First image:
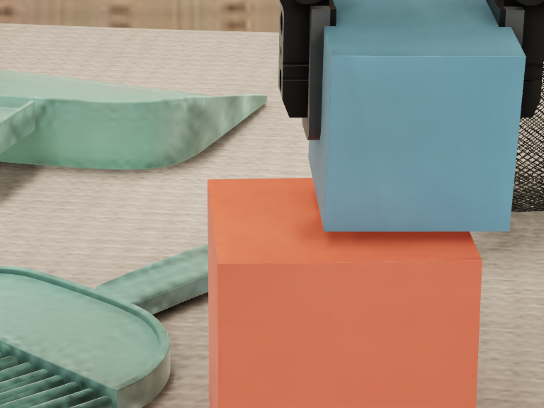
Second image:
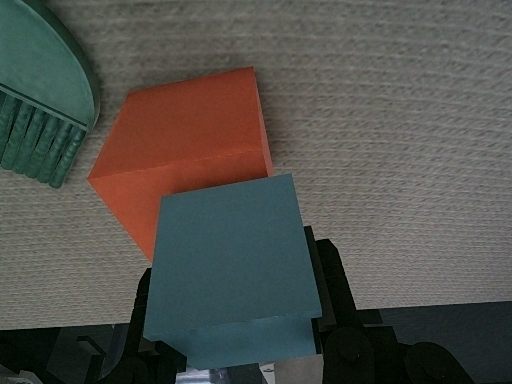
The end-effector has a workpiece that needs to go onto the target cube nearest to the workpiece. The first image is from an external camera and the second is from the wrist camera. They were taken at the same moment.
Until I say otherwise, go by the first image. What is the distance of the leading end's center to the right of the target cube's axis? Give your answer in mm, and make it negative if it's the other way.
18.5
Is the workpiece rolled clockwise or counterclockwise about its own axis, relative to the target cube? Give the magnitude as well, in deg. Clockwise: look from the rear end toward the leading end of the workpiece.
0°
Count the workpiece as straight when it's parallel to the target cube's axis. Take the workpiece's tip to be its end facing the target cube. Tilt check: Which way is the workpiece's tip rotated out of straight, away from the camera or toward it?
The tip is rotated 5° away from the camera.
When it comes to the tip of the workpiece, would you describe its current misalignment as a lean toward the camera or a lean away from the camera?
Away
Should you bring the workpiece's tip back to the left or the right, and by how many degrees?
The right, 2°
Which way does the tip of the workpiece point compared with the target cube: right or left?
Left
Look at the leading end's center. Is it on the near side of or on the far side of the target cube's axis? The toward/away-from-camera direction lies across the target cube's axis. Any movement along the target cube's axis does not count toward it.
far side
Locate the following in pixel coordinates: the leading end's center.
(405, 193)
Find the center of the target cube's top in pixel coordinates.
(337, 216)
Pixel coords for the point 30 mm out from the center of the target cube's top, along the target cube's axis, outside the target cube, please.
(339, 112)
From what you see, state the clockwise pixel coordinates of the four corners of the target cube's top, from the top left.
(205, 178), (445, 175), (483, 258), (216, 262)
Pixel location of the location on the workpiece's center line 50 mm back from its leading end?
(416, 22)
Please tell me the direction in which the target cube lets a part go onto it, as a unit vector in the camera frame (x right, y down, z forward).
[-0.01, 0.95, 0.33]
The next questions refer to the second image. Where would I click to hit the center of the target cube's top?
(199, 221)
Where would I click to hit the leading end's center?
(239, 221)
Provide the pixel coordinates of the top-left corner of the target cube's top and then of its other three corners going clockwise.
(85, 179), (263, 147), (284, 252), (156, 271)
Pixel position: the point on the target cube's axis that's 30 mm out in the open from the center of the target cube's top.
(193, 280)
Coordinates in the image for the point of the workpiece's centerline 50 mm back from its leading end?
(247, 346)
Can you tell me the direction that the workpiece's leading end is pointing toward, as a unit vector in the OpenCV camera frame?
[-0.09, -0.76, 0.64]
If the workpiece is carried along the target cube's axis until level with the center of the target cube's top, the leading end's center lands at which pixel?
(239, 211)
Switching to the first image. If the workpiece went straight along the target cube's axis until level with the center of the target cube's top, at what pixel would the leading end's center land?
(404, 213)
